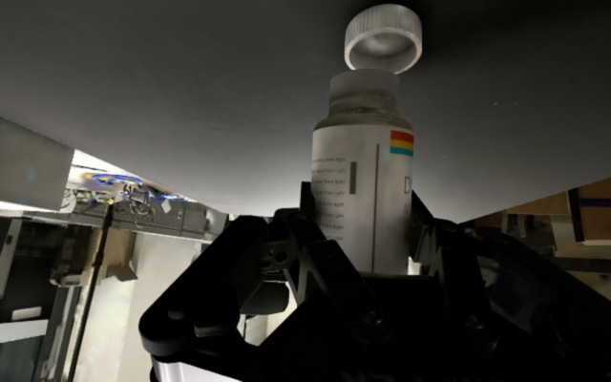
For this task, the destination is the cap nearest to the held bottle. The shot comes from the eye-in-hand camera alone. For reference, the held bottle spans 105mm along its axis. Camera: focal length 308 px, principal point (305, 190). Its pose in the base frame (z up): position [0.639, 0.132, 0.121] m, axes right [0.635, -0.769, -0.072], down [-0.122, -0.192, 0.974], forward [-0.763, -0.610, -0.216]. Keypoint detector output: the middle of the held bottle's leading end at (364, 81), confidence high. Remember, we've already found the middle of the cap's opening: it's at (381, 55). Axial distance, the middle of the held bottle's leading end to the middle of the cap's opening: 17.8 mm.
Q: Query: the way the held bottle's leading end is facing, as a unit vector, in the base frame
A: [0.16, 0.17, -0.97]
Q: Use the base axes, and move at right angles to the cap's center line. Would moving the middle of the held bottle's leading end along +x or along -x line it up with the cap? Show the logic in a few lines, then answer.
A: Move right ≈ 8.6 mm, along [0.77, -0.63, 0.00]
Move farther from the camera ≈ 4.5 mm, along [-0.63, -0.77, 0.00]
x: 8.6 × 0.77 + 4.5 × -0.63 = 3.8 mm
Answer: +x
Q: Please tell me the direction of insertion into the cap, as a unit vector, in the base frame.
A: [0.00, 0.00, -1.00]
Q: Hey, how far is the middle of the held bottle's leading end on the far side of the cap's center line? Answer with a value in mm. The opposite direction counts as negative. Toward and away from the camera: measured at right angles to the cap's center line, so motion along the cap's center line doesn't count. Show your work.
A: Leading end at (364, 81), cap at (381, 55)
Gap along the axis ≈ 17.8 mm
Pushed straight in, it lands at (365, 51)
Its miss has a component of 5.6 px closer to the camera
Scale that way ≈ 1.24 px/mm
Offset = 5.6 / 1.24 = 4.5 mm
Answer: -4.5
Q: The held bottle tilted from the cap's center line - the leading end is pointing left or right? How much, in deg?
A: Right, 1 deg
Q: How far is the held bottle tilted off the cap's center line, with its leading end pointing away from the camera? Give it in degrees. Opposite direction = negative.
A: -13
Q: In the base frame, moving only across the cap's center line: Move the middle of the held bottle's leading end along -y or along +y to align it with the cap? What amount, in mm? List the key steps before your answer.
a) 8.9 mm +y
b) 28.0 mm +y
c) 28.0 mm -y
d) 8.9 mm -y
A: Move right ≈ 8.6 mm, along [0.77, -0.63, 0.00]
Move farther from the camera ≈ 4.5 mm, along [-0.63, -0.77, 0.00]
y: 8.6 × -0.63 + 4.5 × -0.77 = -8.9 mm
Answer: d
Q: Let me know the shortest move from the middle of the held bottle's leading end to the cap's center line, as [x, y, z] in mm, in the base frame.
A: [3.8, -8.9, 0.0]
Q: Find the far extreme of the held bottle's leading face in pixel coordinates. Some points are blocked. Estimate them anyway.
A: (365, 92)
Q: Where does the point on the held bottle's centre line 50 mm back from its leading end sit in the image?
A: (360, 179)
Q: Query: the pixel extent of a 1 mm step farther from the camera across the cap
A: 1.2
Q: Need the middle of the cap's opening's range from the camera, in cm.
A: 18.3 cm
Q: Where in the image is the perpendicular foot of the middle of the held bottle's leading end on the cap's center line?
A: (381, 86)
